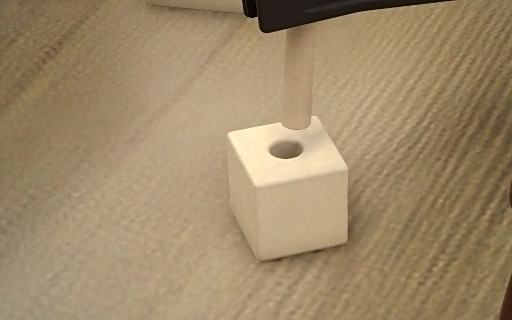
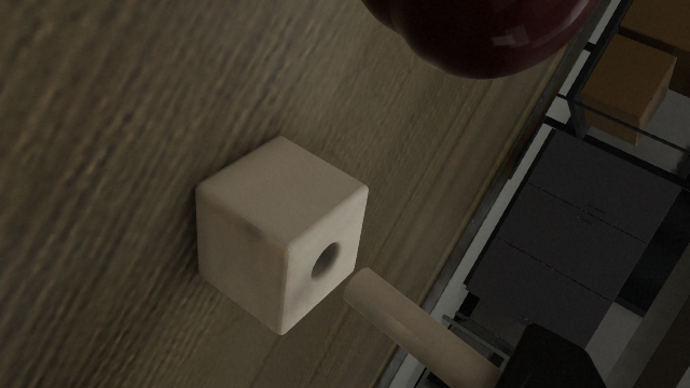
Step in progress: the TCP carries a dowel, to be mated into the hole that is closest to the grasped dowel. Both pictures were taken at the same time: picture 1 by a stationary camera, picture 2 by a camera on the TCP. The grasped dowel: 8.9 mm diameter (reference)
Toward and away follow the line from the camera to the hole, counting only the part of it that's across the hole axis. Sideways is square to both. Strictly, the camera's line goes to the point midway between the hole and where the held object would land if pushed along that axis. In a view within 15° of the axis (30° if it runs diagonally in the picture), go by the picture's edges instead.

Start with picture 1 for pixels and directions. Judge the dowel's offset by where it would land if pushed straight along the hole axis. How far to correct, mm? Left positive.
3.0 mm
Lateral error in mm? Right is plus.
3.0 mm
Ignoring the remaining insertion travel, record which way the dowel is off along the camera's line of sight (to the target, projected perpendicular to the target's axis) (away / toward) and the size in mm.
Toward, 1.8 mm
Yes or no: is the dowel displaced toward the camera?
Yes
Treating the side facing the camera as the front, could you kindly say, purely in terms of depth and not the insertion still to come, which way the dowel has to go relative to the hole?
Toward the back
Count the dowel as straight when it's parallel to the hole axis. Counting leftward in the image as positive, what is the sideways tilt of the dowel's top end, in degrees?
-4°
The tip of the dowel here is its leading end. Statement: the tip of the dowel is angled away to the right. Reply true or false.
false
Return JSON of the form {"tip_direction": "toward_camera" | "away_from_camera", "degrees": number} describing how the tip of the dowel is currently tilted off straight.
{"tip_direction": "toward_camera", "degrees": 2}
